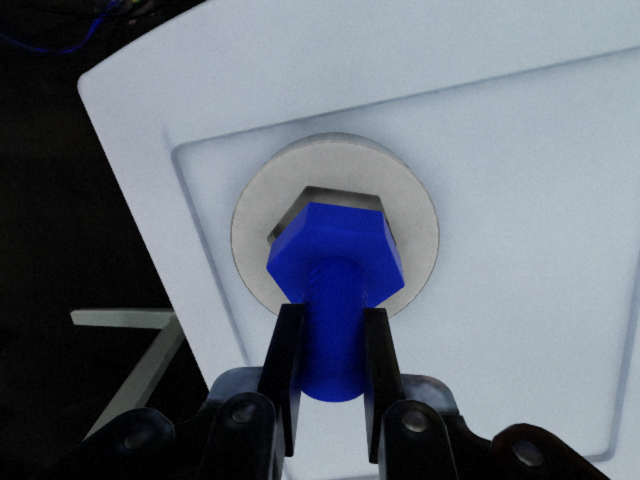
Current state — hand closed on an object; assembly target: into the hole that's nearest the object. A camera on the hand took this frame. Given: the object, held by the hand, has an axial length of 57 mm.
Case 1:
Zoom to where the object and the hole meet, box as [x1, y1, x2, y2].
[160, 110, 490, 440]
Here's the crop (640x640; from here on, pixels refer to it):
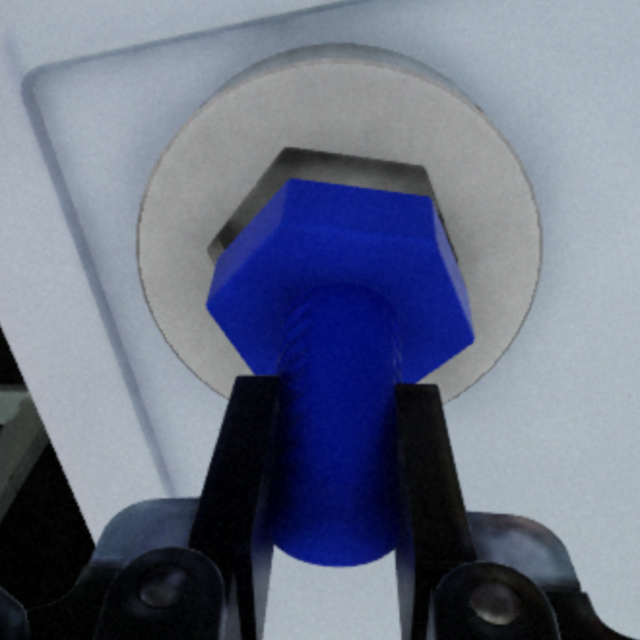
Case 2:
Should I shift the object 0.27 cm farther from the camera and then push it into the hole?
No. Swing the object's rear end 17° closer to the camera, pivoting on its leading end. Then make that move, and slide it straight in.
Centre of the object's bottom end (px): (342, 275)
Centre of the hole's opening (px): (336, 267)
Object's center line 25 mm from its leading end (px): (338, 369)
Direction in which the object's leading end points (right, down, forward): [0.07, -0.65, 0.76]
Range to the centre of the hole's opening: 15.1 cm
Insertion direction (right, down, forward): [0.04, -0.40, 0.92]
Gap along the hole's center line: 0.95 cm
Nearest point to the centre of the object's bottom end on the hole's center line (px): (336, 286)
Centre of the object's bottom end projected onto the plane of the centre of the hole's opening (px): (342, 256)
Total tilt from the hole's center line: 17°
